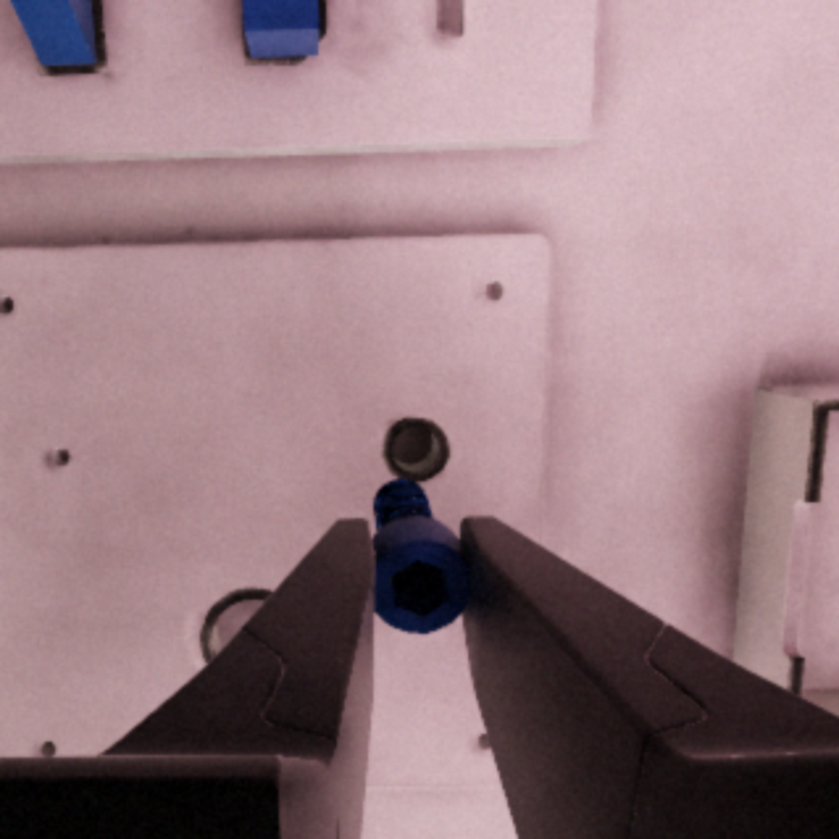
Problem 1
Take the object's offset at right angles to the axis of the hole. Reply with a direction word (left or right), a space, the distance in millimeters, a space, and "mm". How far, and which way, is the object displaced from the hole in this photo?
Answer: left 6.2 mm
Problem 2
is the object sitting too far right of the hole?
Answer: no
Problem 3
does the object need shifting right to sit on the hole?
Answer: yes
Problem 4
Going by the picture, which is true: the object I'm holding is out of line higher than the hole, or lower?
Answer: lower
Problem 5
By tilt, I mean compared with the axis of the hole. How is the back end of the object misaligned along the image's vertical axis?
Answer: Tilted down
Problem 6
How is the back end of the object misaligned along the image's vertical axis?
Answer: Tilted down
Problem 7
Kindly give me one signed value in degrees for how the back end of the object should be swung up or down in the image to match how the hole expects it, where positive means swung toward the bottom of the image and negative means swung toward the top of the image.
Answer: -8°
